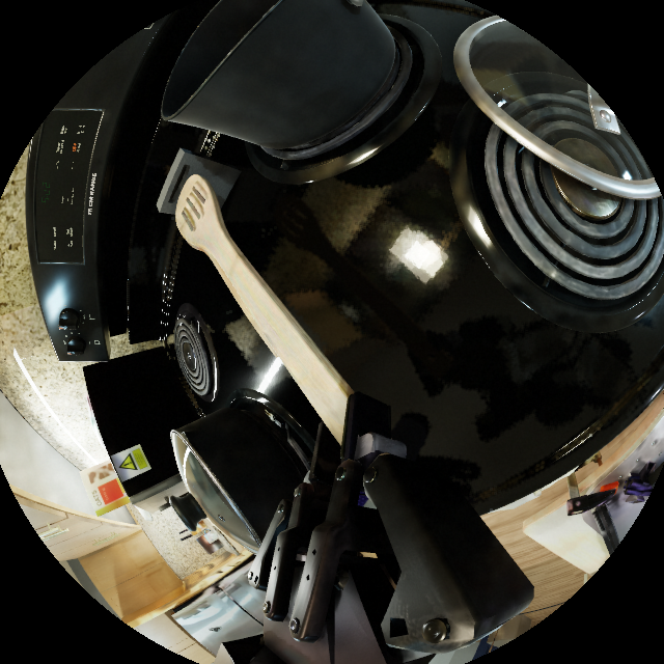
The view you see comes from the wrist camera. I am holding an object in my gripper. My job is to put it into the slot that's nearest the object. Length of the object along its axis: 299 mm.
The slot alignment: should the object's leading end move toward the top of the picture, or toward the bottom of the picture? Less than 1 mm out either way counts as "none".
up

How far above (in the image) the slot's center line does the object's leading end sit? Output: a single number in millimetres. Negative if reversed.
-3

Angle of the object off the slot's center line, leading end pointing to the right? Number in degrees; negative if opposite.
1

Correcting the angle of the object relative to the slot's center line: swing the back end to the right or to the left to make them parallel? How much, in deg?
right, 1 degree

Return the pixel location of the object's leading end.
[183, 190]

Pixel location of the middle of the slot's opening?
[179, 184]

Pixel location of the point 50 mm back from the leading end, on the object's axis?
[195, 210]

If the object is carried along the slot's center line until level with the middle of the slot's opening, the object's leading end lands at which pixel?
[180, 186]
